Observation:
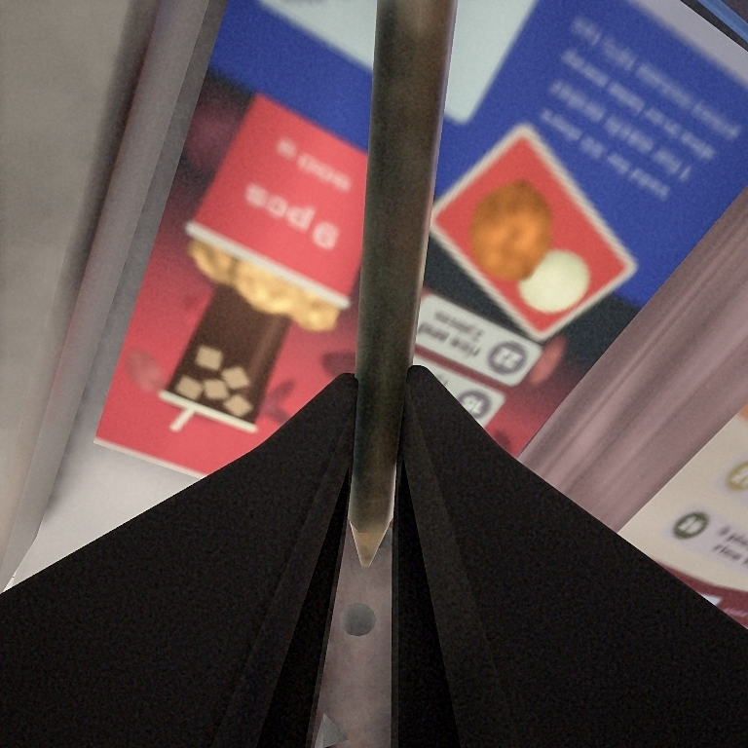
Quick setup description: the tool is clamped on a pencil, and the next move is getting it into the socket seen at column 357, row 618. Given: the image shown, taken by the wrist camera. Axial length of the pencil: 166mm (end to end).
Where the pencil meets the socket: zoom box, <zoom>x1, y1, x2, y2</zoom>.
<zoom>250, 450, 470, 670</zoom>
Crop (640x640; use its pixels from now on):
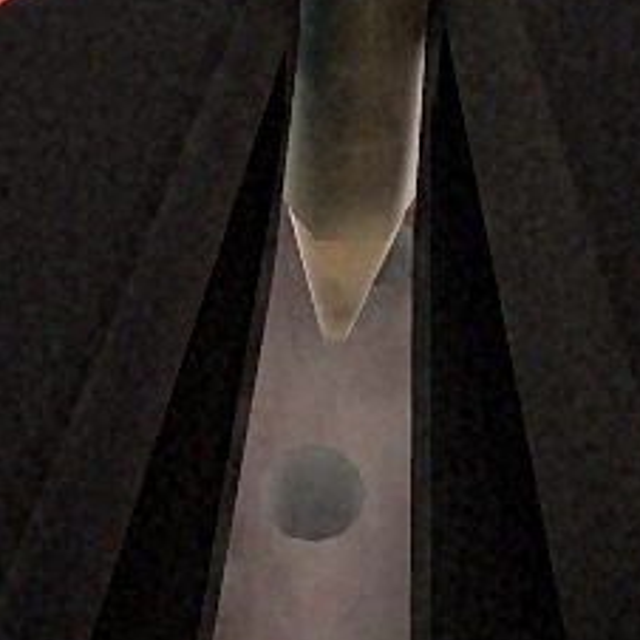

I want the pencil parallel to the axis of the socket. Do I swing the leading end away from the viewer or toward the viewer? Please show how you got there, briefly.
Leading end at (331, 366)
20 mm back along its center line: (352, 146)
If it were straight, that would be at (349, 155)
The difference has a component of 9.5 px away from the viewer
At about 12.75 px/mm, that's 9.5 / 12.75 = 0.7 mm
Its back end leans asin(0.7 / 20) = 2° that way, so its leading end points toward the viewer
Answer: Away

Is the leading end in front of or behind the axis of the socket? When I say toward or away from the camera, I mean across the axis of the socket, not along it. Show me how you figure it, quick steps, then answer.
Leading end at (331, 366), socket at (312, 491)
Gap along the axis ≈ 0.4 mm
Pushed straight in, it lands at (331, 370)
Its miss has a component of 121.7 px away from the viewer
Scale that way ≈ 14.05 px/mm
Offset = 121.7 / 14.05 = 8.7 mm
Answer: Behind
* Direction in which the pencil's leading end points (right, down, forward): [-0.07, 0.84, 0.53]
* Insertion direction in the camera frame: [-0.06, 0.82, 0.56]
